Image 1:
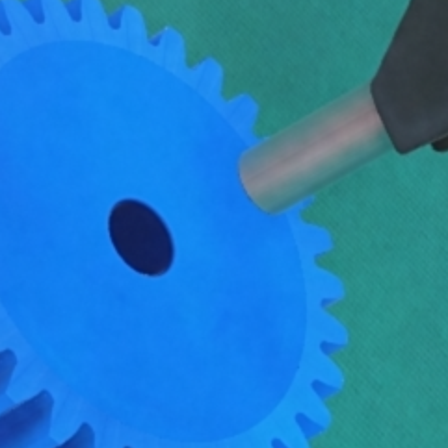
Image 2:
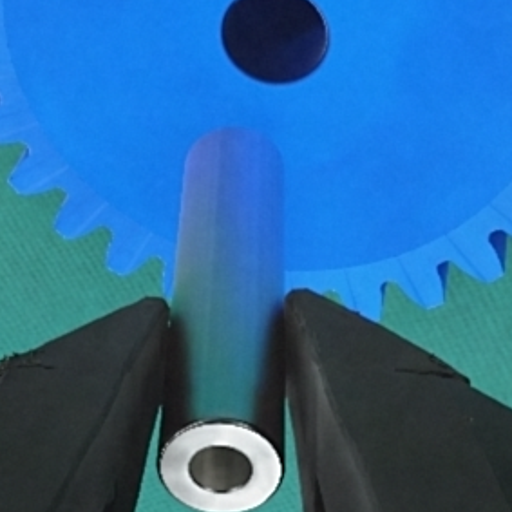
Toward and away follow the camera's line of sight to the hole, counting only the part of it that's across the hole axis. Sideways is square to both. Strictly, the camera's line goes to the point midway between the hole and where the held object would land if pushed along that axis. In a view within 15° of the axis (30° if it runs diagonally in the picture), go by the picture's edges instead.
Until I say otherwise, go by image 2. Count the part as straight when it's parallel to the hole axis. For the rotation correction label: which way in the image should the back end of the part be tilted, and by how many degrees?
Left, 8.7°

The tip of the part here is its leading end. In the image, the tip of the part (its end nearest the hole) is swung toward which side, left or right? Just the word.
left

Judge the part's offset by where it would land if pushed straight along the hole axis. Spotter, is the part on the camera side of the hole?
No

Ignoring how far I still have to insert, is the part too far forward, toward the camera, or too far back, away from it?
It's too far back.
